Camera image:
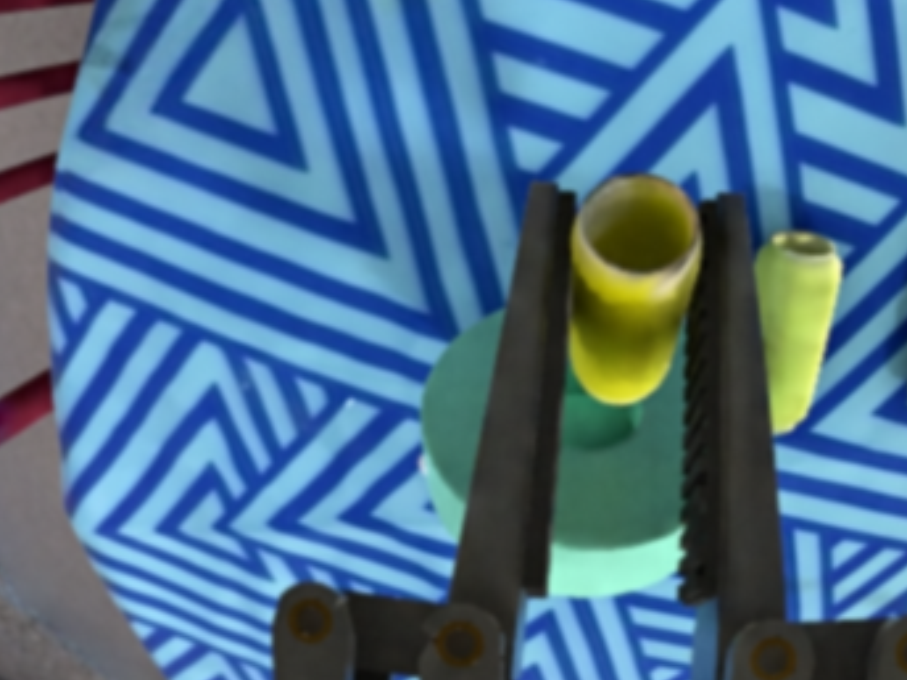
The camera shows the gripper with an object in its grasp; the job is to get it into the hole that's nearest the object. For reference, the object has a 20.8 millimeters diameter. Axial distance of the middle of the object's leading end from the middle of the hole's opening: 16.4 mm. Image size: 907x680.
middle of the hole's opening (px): [586, 405]
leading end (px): [619, 363]
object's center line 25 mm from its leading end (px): [626, 313]
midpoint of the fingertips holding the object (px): [633, 233]
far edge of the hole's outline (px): [592, 365]
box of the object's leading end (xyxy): [576, 324, 661, 404]
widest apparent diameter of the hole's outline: 111 px
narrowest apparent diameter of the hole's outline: 84 px
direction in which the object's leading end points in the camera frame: [0.04, 0.56, 0.82]
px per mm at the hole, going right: 4.4
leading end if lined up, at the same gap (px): [592, 357]
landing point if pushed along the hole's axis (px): [611, 412]
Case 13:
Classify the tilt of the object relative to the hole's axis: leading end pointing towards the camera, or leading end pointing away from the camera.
away
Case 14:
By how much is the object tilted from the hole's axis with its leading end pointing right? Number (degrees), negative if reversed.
0
